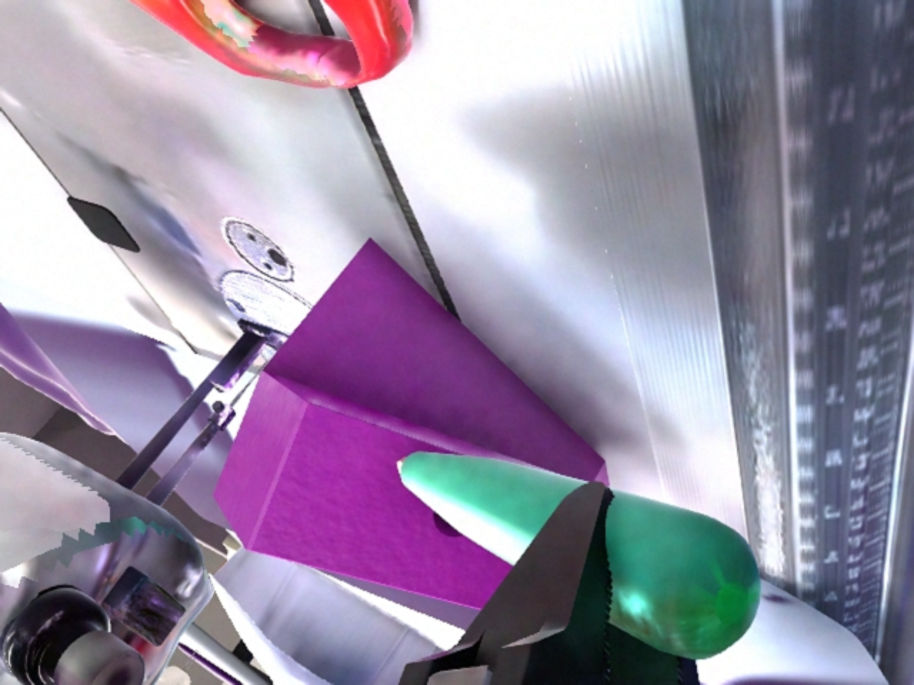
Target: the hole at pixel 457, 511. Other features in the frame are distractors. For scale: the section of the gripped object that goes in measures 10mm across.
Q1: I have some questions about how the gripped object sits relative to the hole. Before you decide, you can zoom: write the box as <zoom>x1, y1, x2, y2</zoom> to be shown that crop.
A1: <zoom>220, 340, 560, 680</zoom>
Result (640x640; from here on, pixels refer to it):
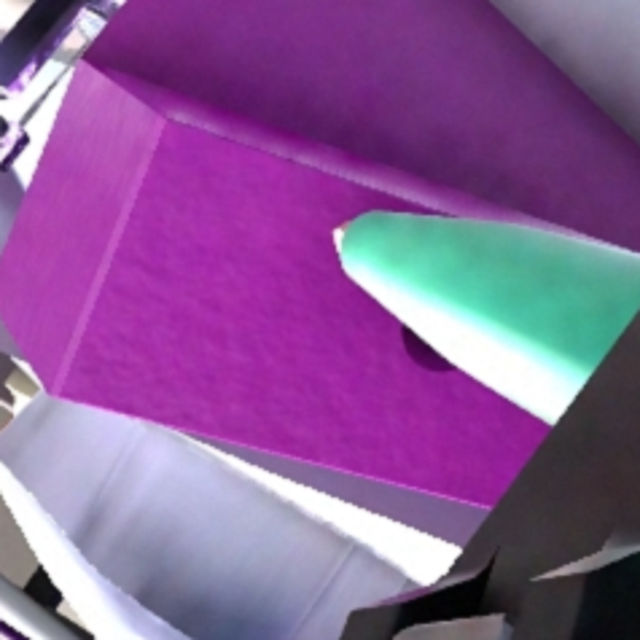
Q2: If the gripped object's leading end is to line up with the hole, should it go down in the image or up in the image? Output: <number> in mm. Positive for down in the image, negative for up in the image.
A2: 13
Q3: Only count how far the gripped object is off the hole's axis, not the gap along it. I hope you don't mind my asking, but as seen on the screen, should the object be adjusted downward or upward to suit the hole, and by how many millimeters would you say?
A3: Downward, 13 mm
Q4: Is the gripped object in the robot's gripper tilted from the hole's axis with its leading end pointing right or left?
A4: left
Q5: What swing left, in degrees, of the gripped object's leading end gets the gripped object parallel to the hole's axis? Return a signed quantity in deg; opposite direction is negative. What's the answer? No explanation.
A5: -4
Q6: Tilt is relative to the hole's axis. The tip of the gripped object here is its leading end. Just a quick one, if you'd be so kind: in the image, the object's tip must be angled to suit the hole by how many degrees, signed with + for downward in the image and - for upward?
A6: -4°
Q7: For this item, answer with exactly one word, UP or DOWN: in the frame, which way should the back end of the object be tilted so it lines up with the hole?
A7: DOWN
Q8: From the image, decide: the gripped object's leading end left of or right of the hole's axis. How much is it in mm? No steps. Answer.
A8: left, 15 mm
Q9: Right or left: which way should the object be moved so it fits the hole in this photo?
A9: right
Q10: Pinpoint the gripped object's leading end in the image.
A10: (337, 232)
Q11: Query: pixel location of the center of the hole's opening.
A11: (446, 324)
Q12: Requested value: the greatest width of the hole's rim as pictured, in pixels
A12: 100 px
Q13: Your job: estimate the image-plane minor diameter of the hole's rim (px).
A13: 85 px
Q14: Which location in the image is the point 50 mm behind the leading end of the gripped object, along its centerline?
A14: (577, 333)
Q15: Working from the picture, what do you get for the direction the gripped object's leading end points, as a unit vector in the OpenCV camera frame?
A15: [-0.47, -0.06, 0.88]
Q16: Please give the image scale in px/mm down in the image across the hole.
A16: 8.2
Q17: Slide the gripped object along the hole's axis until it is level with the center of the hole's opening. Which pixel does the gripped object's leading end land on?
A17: (330, 227)
